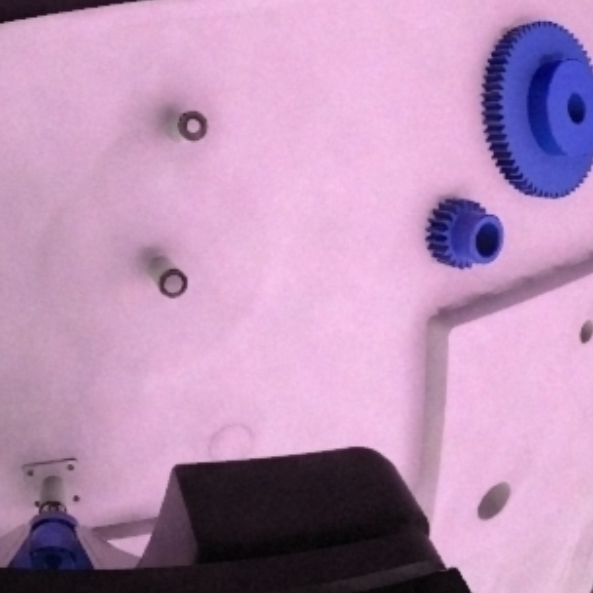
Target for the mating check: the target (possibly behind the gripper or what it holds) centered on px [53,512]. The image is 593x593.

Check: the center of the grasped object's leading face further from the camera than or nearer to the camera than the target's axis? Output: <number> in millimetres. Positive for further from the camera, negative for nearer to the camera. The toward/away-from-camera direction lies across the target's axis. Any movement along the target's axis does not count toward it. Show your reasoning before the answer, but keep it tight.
Leading end at (53, 528), target at (53, 512)
Gap along the axis ≈ 11.1 mm
Pushed straight on, it lands at (54, 506)
Its miss has a component of 6.1 px nearer to the camera
Scale that way ≈ 2.68 px/mm
Offset = 6.1 / 2.68 = 2.3 mm
So: -2.3

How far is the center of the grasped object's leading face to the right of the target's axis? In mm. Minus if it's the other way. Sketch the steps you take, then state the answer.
Leading end at (53, 528), target at (53, 512)
Gap along the axis ≈ 11.1 mm
Pushed straight on, it lands at (54, 506)
Its miss has a component of 0.8 px to the right
Scale that way ≈ 3.46 px/mm
Offset = 0.8 / 3.46 = 0.2 mm
So: 0.2
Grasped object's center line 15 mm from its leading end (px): (52, 565)
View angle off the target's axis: 36°
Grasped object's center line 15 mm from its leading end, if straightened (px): (52, 562)
